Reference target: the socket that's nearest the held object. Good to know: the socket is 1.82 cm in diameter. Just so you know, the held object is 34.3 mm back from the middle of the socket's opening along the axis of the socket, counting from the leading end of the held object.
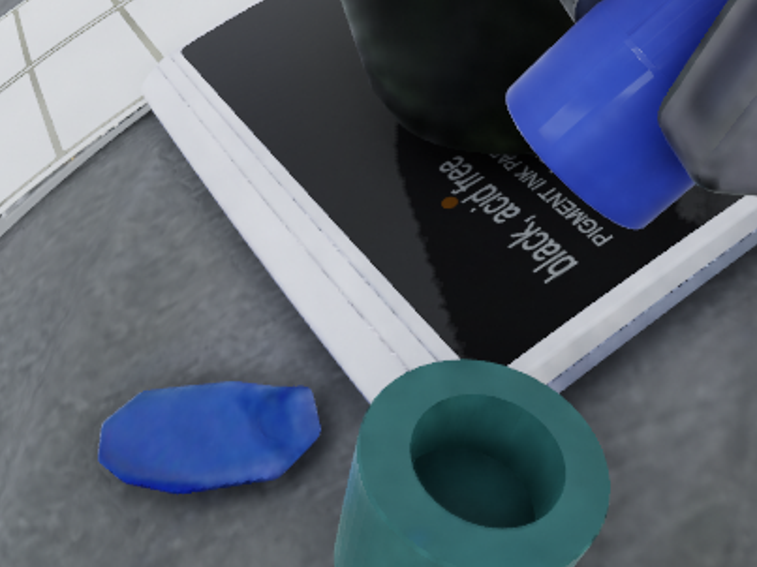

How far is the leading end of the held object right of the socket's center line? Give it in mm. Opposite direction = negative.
-4.6
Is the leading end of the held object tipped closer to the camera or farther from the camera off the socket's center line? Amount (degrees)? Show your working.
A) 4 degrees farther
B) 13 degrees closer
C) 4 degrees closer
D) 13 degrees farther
If it were straight, the held object would be seen about 62° from end-on
It's seen about 75° from end-on
Its tail end leans 75 - 62 = 13° farther from the camera, so its leading end points closer to the camera
Answer: B
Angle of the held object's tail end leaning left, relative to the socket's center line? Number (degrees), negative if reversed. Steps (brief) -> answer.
Leading end at (576, 157)
10 mm back along its center line: (660, 82)
If it were straight, that would be at (621, 61)
The difference has a component of 43.8 px right
At about 12.16 px/mm, that's 43.8 / 12.16 = 3.6 mm
Its tail end leans asin(3.6 / 10) = 21° that way, so its leading end points left
Answer: -21
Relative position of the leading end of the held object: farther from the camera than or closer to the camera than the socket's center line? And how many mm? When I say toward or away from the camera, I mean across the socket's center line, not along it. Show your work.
Leading end at (576, 157), socket at (489, 457)
Gap along the axis ≈ 34.3 mm
Pushed straight in, it lands at (471, 399)
Its miss has a component of 45.2 px farther from the camera
Scale that way ≈ 6.61 px/mm
Offset = 45.2 / 6.61 = 6.8 mm
Answer: farther, 6.8 mm
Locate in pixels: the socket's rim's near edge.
(464, 520)
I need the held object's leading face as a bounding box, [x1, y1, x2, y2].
[503, 89, 643, 231]
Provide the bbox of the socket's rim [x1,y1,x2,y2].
[409, 394, 565, 528]
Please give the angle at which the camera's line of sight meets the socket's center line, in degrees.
39 degrees
